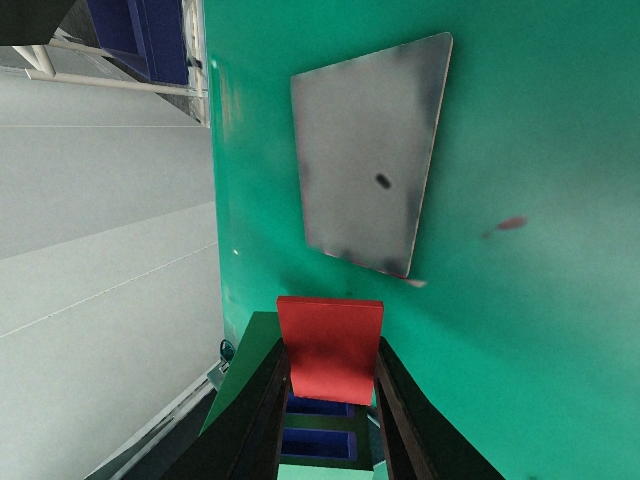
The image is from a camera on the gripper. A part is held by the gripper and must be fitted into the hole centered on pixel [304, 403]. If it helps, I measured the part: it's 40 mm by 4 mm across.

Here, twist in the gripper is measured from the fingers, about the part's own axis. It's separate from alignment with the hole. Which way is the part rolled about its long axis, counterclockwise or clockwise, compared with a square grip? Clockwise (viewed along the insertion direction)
Clockwise
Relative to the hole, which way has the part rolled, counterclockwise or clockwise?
Clockwise
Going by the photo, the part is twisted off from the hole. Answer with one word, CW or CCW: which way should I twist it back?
CCW
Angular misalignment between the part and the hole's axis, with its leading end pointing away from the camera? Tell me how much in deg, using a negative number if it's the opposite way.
-1
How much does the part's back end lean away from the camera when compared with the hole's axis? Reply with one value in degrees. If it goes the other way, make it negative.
1
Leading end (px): (332, 397)
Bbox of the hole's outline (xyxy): [261, 392, 348, 416]
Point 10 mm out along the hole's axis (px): (303, 393)
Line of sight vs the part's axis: 25 degrees
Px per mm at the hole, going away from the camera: 2.2
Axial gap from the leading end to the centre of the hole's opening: 2 mm
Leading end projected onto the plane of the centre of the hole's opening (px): (332, 398)
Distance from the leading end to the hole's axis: 14 mm
